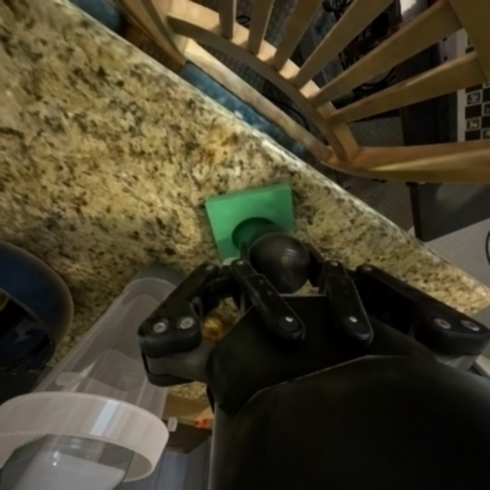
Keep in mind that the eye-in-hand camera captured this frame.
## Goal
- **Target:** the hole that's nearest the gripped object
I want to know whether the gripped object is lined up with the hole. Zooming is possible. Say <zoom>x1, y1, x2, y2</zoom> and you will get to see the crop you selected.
<zoom>210, 200, 330, 320</zoom>
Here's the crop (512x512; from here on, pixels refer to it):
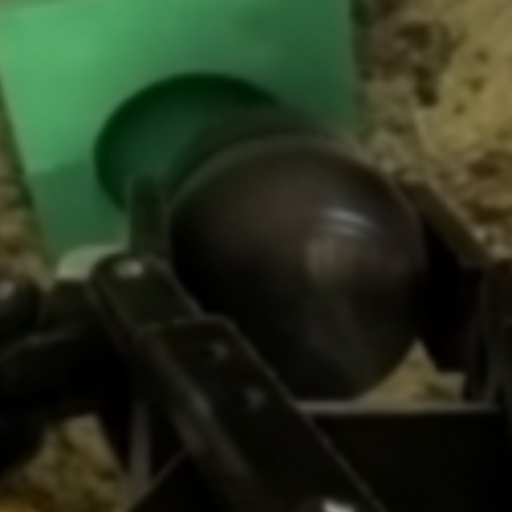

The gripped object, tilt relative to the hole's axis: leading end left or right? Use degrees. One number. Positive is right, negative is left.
-1

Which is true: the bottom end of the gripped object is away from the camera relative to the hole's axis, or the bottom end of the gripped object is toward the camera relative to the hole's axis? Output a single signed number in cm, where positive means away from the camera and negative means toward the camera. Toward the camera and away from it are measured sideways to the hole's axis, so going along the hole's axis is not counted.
-0.14

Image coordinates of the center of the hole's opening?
(199, 177)

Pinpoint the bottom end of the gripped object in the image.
(265, 205)

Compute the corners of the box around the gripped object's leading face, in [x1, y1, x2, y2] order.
[158, 104, 373, 295]

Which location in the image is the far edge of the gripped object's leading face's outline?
(281, 292)

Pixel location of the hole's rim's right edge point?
(309, 155)

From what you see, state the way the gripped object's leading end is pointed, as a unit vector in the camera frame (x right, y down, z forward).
[-0.03, -0.48, 0.88]

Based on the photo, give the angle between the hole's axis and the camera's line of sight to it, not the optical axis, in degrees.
29

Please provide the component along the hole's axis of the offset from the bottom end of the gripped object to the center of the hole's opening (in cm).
2.07

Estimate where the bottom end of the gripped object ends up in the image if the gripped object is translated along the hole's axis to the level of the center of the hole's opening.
(254, 161)
